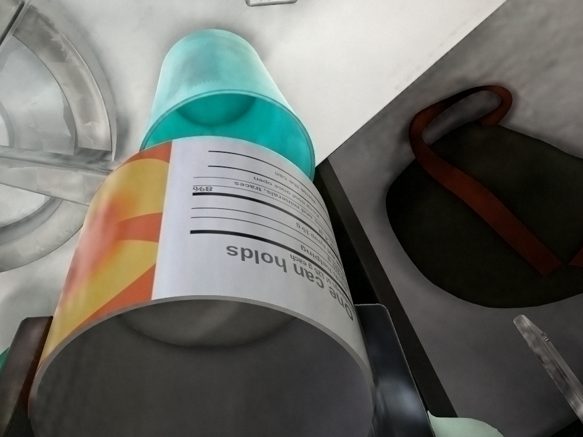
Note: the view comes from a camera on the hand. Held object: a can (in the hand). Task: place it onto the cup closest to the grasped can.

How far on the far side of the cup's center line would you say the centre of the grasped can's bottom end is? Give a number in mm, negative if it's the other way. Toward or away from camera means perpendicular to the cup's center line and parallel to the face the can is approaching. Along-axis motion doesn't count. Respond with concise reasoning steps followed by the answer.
Leading end at (208,240), cup at (226,173)
Gap along the axis ≈ 9.6 mm
Pushed straight on, it lands at (206,219)
Its miss has a component of 43.2 px away from the camera
Scale that way ≈ 3.04 px/mm
Offset = 43.2 / 3.04 = 14.2 mm
=> 14.2

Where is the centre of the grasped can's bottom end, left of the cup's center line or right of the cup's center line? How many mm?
Left, 7.2 mm

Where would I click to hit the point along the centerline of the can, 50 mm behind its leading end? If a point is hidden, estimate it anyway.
(205,402)

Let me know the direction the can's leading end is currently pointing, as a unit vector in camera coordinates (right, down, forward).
[-0.01, -0.49, 0.87]

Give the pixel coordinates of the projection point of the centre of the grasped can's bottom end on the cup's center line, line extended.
(230,192)
